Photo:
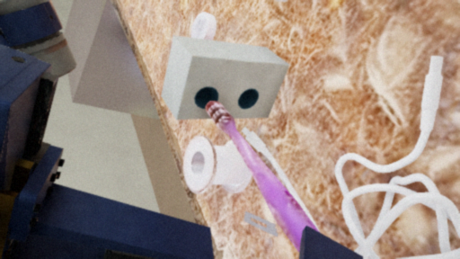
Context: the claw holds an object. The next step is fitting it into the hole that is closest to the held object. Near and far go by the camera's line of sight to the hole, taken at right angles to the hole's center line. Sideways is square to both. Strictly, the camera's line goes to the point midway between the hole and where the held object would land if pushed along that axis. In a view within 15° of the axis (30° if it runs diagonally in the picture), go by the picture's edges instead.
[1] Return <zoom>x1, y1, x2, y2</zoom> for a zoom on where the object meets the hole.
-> <zoom>160, 60, 260, 160</zoom>
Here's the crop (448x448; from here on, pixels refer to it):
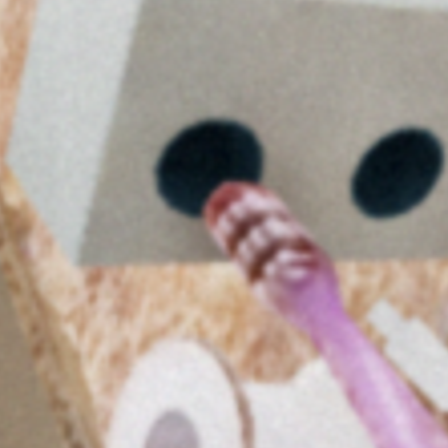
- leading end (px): (233, 198)
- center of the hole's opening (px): (210, 170)
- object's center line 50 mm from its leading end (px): (359, 373)
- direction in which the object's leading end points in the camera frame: [-0.40, -0.56, 0.72]
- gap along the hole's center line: 3.5 mm
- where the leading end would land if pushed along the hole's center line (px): (224, 187)
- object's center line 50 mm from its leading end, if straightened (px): (377, 376)
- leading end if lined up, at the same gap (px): (219, 181)
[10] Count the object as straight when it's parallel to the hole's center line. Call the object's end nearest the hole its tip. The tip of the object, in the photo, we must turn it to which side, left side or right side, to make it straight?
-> left
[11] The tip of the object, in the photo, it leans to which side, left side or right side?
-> right
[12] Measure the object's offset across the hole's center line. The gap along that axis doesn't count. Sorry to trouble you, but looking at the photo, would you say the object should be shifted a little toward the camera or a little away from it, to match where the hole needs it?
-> toward
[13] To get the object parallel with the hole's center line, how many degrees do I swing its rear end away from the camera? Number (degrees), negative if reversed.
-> 3.5
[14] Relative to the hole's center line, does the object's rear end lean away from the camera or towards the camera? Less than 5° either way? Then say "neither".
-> neither
